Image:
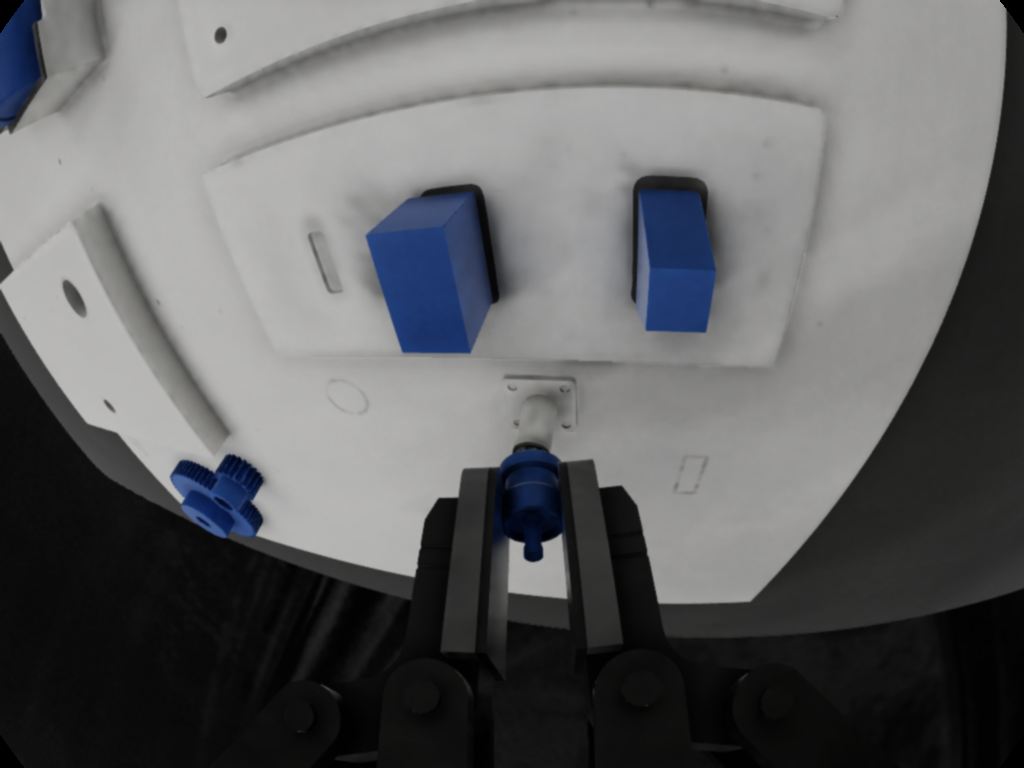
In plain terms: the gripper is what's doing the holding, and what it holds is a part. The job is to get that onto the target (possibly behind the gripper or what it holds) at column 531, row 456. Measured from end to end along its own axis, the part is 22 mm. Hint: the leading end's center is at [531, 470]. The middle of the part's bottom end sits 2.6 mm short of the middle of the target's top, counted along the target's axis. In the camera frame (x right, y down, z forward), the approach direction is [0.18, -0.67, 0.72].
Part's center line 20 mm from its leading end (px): [533, 548]
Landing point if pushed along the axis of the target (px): [533, 461]
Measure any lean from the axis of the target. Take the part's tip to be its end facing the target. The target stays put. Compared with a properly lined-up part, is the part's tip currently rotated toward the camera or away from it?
The tip is rotated 7° away from the camera.
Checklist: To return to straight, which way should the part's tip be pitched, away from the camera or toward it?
The tip should be pitched 7° toward the camera.
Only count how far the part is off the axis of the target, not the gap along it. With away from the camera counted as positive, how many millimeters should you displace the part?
-2 mm
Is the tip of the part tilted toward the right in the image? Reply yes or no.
no
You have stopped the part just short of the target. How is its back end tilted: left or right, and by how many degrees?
Right, 9°
